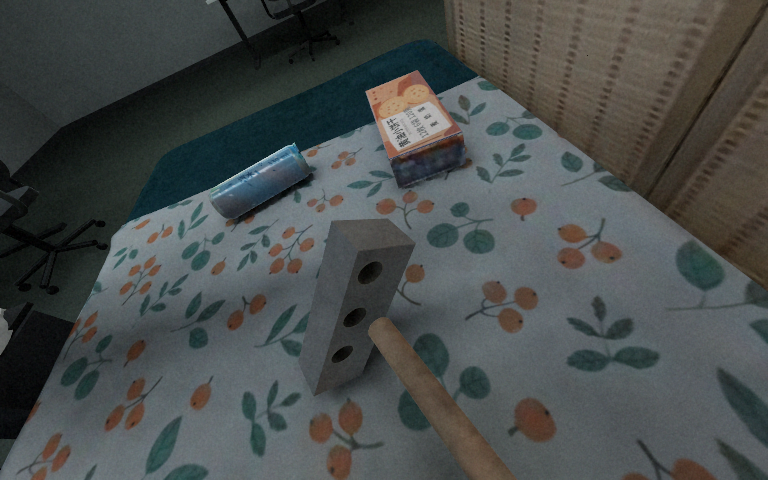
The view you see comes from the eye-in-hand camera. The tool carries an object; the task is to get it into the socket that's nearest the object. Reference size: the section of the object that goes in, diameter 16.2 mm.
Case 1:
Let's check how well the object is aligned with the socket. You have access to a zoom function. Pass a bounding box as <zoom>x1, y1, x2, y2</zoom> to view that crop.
<zoom>300, 260, 450, 410</zoom>
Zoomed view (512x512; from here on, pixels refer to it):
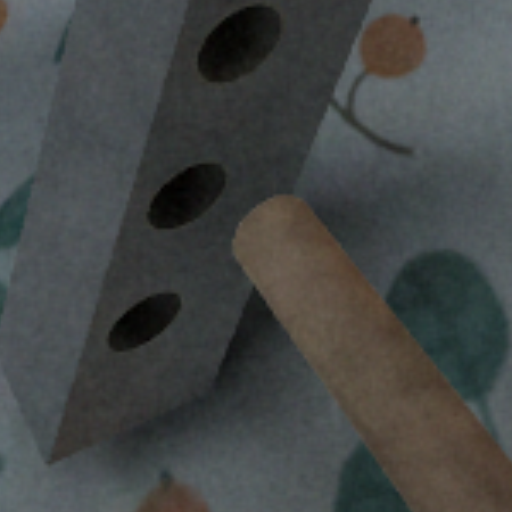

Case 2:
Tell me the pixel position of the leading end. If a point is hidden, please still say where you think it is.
(259, 215)

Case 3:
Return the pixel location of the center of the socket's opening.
(188, 196)

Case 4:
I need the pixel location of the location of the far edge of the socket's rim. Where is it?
(201, 214)

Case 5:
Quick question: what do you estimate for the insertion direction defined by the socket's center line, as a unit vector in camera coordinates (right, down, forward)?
[-0.56, -0.55, 0.63]

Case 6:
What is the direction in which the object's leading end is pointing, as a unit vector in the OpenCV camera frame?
[-0.56, -0.53, 0.64]

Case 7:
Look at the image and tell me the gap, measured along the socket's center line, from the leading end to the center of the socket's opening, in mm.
14.7

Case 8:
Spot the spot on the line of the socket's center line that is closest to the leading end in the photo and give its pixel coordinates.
(226, 252)

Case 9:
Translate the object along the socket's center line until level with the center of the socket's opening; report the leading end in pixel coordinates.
(219, 161)
